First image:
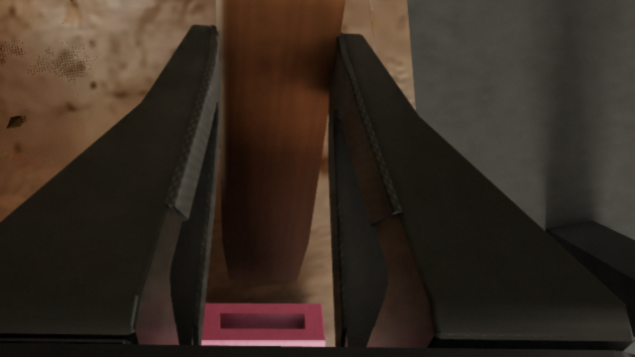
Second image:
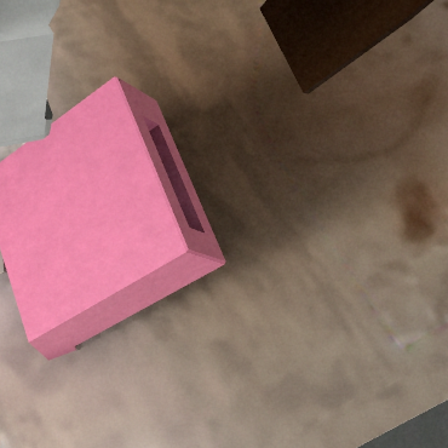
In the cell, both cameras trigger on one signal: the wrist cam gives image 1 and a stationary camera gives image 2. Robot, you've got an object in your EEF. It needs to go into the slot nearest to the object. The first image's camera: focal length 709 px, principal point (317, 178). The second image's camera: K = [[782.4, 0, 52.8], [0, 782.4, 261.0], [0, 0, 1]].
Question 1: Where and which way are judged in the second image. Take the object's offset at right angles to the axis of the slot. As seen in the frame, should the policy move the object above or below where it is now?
Below

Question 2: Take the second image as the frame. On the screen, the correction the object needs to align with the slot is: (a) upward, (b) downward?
(b) downward

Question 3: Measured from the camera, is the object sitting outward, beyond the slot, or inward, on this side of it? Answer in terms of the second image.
Inward

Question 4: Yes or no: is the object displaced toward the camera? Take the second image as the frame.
Yes

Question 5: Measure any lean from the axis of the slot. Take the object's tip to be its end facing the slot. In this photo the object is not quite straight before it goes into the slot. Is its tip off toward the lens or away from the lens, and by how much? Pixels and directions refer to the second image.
Away from the lens, 15.7°

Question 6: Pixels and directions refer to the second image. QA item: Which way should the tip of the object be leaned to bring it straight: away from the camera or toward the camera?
The tip should be leaned 15.7° toward the camera.

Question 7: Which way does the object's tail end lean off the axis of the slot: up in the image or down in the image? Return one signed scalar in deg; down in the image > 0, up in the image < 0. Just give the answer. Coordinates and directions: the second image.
-8.3

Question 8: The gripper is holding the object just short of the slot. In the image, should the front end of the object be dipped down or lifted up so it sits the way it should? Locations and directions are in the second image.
up
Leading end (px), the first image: (263, 277)
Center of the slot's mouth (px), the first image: (262, 321)
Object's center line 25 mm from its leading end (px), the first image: (266, 229)
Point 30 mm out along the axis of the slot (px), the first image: (265, 251)
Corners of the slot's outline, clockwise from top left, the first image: (219, 313), (304, 313), (305, 328), (218, 328)
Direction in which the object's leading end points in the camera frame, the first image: [-0.09, 0.61, 0.79]
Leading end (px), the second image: (283, 50)
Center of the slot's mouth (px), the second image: (173, 173)
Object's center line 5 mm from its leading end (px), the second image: (304, 30)
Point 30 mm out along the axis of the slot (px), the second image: (300, 92)
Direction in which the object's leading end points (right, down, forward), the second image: [-0.52, 0.48, 0.71]
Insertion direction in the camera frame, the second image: [-0.74, 0.46, 0.49]
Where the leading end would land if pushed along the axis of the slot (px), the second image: (133, 151)
